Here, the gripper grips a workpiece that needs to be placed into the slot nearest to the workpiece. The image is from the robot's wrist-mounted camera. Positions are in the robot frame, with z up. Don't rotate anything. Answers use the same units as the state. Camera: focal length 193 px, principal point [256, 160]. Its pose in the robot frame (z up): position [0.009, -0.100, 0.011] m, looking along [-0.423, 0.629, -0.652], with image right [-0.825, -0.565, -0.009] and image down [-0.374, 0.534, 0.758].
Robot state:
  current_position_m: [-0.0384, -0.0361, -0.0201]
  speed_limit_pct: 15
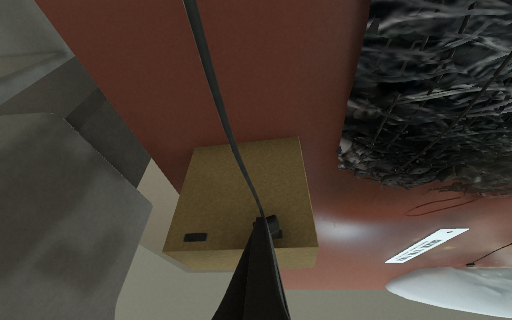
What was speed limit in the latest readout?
15%
